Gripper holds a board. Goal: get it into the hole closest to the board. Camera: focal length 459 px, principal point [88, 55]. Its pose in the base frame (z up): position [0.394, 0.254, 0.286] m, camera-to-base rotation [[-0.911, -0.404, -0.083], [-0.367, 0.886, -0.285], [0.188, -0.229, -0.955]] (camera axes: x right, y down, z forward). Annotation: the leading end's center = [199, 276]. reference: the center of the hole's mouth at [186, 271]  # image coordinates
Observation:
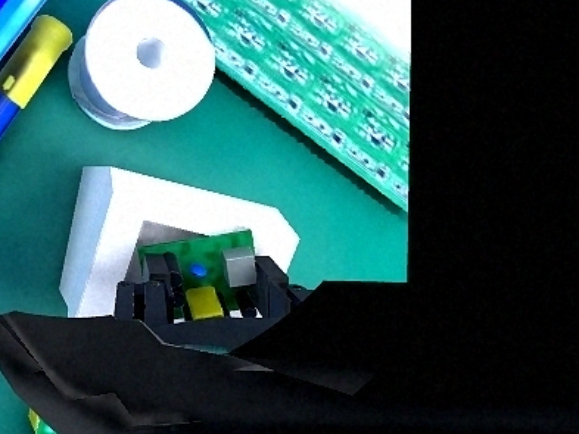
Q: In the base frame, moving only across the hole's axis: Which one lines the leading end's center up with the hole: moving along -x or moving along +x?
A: +x
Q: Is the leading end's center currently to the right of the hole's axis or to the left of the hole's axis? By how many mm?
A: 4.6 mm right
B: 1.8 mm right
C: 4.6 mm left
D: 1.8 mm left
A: A
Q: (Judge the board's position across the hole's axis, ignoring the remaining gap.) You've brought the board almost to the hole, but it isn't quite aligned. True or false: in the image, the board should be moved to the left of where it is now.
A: True
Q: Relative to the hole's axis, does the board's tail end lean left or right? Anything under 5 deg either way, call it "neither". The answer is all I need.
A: neither
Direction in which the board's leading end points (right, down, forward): [0.01, -0.18, 0.98]
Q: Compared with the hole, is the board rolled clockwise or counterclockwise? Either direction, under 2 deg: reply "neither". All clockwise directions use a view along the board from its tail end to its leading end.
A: Counterclockwise
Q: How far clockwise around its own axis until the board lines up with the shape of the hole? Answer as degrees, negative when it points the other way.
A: 25
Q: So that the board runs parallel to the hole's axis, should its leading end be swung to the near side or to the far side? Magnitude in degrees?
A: Near side, 1 deg
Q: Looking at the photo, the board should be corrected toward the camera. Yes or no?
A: Yes
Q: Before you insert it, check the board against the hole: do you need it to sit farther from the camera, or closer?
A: Closer
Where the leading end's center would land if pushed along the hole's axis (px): [198, 272]
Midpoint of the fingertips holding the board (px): [206, 277]
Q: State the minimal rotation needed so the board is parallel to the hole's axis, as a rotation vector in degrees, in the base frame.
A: [-1, -1, 1]
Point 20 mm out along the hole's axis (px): [197, 305]
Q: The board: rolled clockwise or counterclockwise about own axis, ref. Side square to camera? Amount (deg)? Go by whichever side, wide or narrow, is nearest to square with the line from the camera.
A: Clockwise, 9 deg
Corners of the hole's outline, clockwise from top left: [143, 219], [255, 247], [227, 320], [119, 295]
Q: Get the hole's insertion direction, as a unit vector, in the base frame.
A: [0.00, -0.45, -0.89]
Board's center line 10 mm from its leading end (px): [205, 292]
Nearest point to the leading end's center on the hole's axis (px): [187, 275]
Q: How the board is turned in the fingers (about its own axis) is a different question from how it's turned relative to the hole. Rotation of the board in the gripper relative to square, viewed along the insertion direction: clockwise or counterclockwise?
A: Counterclockwise
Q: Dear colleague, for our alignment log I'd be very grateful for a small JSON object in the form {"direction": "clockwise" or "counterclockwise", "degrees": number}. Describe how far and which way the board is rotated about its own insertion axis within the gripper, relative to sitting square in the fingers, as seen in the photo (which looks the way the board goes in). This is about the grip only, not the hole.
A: {"direction": "counterclockwise", "degrees": 11}
